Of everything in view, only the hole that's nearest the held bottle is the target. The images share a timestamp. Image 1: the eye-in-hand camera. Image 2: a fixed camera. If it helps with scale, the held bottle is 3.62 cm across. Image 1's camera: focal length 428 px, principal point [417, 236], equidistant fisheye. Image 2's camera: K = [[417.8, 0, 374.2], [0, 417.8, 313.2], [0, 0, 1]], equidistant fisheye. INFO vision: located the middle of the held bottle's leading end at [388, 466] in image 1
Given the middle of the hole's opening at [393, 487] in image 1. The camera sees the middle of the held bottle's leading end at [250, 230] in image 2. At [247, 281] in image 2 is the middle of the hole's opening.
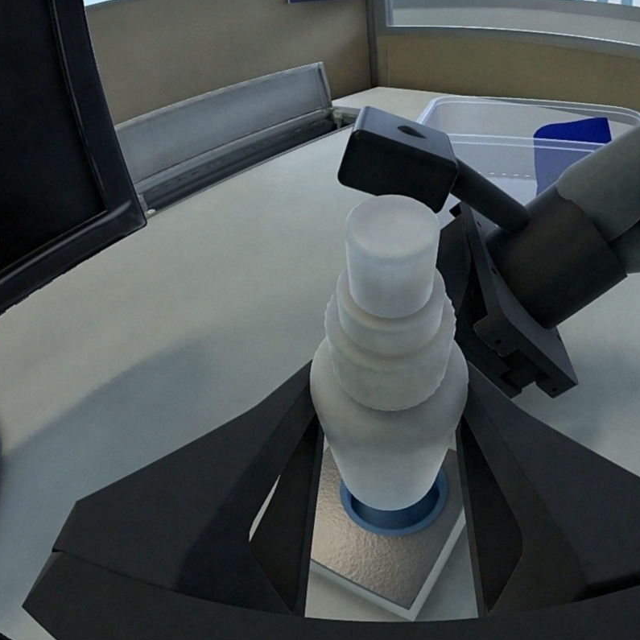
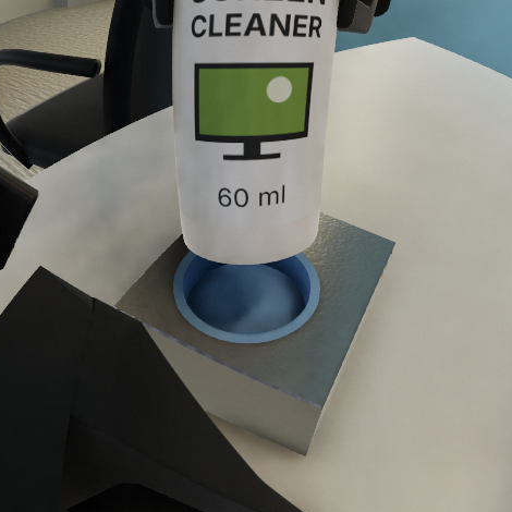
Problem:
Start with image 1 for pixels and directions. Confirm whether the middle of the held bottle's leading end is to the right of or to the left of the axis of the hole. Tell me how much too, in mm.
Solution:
0.1 mm left
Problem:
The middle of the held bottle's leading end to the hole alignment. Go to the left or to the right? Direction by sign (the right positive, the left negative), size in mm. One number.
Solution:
0.1
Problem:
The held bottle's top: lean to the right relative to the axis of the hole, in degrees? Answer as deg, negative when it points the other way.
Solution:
3
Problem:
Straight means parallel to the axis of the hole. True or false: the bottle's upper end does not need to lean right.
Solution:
true
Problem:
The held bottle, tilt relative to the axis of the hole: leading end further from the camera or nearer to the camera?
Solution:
further
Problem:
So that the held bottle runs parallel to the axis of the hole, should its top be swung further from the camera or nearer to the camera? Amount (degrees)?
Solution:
14° further
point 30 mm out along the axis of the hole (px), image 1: [386, 452]
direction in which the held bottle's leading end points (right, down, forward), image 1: [-0.06, 0.72, 0.69]
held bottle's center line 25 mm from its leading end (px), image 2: [250, 138]
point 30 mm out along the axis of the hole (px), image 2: [252, 198]
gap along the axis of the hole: 19.6 mm
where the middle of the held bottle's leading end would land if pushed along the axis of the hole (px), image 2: [247, 281]
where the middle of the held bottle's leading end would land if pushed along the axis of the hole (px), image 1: [392, 487]
